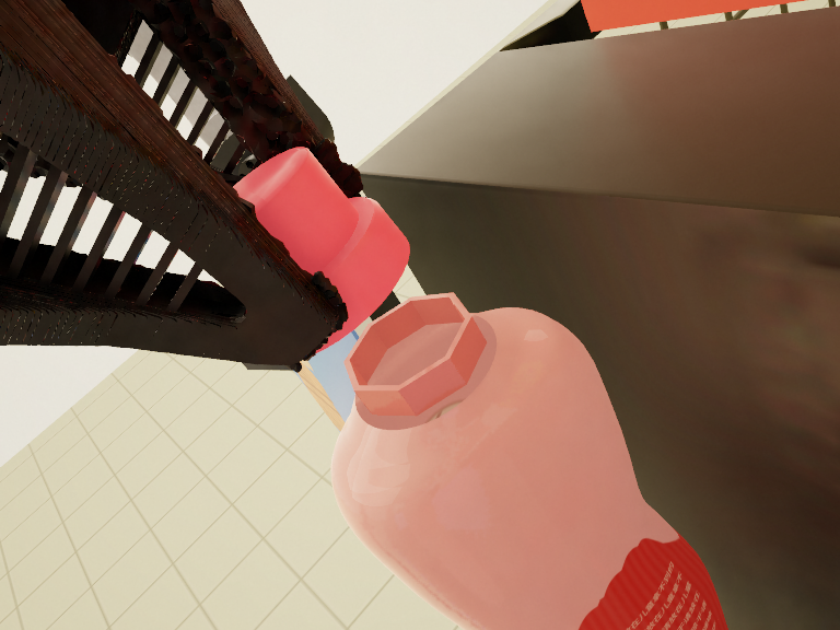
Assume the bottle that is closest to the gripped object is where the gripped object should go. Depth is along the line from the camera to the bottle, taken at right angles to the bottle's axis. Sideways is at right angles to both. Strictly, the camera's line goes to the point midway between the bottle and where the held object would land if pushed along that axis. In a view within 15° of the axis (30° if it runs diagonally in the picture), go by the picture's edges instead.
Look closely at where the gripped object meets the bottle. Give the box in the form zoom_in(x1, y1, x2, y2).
zoom_in(200, 120, 530, 450)
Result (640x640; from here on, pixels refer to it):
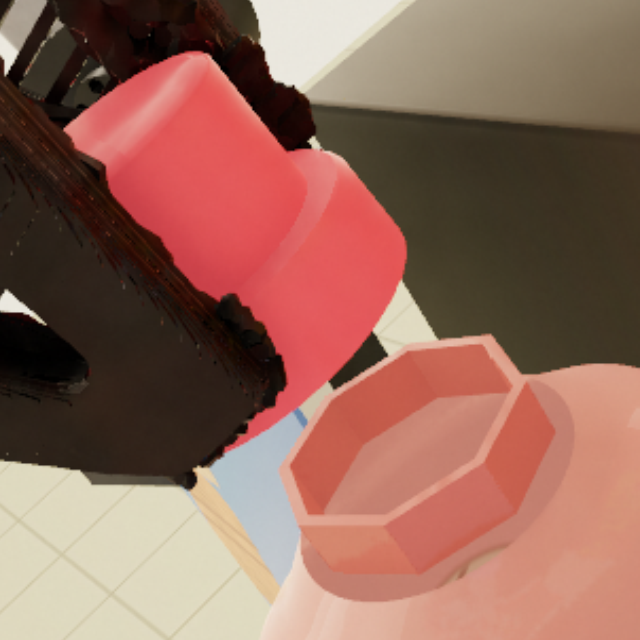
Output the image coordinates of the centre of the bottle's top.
(398, 425)
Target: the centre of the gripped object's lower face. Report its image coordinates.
(263, 336)
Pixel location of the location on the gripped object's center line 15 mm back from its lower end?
(170, 231)
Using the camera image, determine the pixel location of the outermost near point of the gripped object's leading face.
(302, 403)
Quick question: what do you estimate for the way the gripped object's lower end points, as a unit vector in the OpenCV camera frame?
[0.55, 0.68, 0.48]
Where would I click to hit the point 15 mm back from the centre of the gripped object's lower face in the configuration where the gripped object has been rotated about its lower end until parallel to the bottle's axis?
(184, 225)
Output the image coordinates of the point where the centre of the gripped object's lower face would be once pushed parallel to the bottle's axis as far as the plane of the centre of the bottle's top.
(339, 444)
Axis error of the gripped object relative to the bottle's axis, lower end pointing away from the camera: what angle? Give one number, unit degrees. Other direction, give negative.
-3.4
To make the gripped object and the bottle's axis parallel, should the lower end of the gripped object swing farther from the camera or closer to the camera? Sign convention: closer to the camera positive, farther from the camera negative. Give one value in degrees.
-3.4
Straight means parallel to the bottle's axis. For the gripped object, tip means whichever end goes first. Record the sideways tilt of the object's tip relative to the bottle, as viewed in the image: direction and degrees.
Right, 5.8°
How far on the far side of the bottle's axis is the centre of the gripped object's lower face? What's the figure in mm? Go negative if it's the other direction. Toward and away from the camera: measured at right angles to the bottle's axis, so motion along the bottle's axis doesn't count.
4
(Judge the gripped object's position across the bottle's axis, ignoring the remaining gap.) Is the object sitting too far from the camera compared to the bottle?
Yes
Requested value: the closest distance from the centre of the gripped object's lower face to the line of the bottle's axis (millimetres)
7
